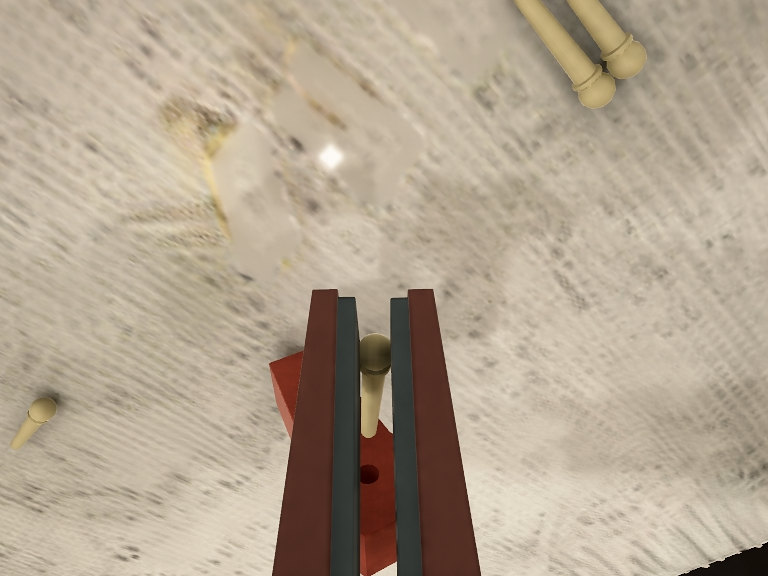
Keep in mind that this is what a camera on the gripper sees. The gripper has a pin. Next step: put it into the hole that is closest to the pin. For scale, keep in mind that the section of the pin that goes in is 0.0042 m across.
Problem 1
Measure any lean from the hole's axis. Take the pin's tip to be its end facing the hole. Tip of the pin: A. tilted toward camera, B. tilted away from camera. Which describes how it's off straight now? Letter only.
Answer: B
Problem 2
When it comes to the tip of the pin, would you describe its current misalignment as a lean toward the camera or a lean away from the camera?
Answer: Away
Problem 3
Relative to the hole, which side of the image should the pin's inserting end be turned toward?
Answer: Right
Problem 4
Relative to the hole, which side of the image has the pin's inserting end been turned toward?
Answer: Left
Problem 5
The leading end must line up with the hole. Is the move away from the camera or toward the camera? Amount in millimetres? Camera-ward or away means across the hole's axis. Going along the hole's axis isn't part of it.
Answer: toward, 5.5 mm
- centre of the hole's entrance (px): [367, 474]
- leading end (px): [368, 433]
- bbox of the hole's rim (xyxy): [356, 464, 379, 484]
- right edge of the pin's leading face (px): [376, 433]
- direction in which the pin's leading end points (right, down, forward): [-0.07, 0.76, 0.65]
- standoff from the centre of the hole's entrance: 7.1 mm
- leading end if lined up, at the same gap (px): [366, 454]
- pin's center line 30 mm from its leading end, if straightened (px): [363, 332]
